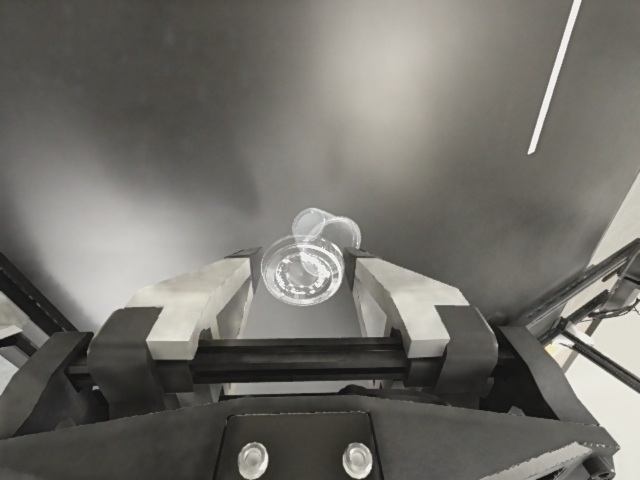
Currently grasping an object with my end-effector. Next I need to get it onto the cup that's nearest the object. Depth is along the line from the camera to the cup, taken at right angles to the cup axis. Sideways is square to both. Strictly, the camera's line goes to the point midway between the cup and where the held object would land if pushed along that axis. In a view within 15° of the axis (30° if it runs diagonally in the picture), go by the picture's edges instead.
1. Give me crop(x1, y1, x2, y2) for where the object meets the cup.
crop(160, 150, 410, 400)
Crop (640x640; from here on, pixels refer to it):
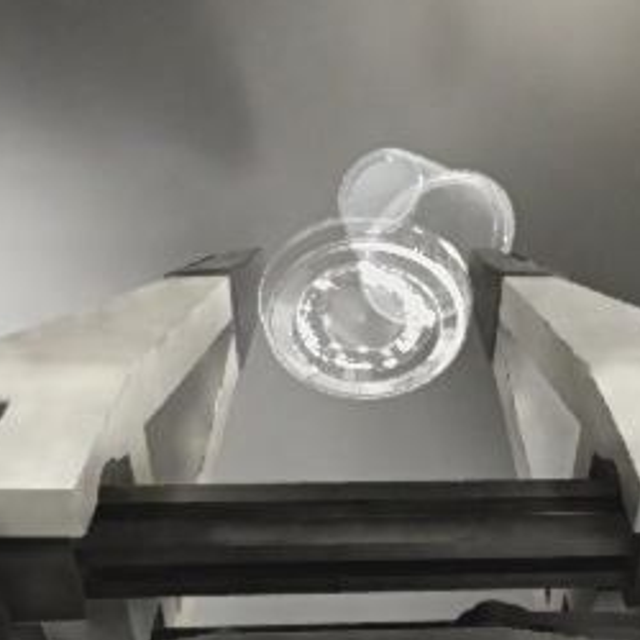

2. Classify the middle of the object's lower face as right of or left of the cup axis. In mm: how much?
left, 21 mm

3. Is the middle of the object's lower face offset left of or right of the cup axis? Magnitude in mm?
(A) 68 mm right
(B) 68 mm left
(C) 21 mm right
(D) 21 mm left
D

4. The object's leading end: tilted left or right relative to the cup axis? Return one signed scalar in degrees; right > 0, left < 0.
20.5

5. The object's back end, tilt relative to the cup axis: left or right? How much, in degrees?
left, 20.5°

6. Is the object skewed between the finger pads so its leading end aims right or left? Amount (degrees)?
0.0°

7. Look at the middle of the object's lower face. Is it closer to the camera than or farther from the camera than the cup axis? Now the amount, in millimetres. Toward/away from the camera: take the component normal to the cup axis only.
closer, 15 mm

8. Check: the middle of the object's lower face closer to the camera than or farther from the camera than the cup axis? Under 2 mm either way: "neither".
closer

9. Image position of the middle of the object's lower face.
(366, 304)

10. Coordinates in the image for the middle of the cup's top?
(442, 253)

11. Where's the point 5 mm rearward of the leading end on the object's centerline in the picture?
(366, 319)

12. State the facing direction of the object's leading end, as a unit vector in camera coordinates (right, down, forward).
[-0.05, -0.53, 0.85]

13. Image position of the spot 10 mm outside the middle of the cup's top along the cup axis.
(462, 273)

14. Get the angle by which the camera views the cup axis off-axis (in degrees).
43.8°

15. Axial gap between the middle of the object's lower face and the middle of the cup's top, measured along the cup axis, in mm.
12 mm

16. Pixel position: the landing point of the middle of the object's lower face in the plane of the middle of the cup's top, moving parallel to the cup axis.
(345, 277)

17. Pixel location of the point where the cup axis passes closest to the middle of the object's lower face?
(466, 277)

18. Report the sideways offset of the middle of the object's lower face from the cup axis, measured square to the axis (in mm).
26 mm
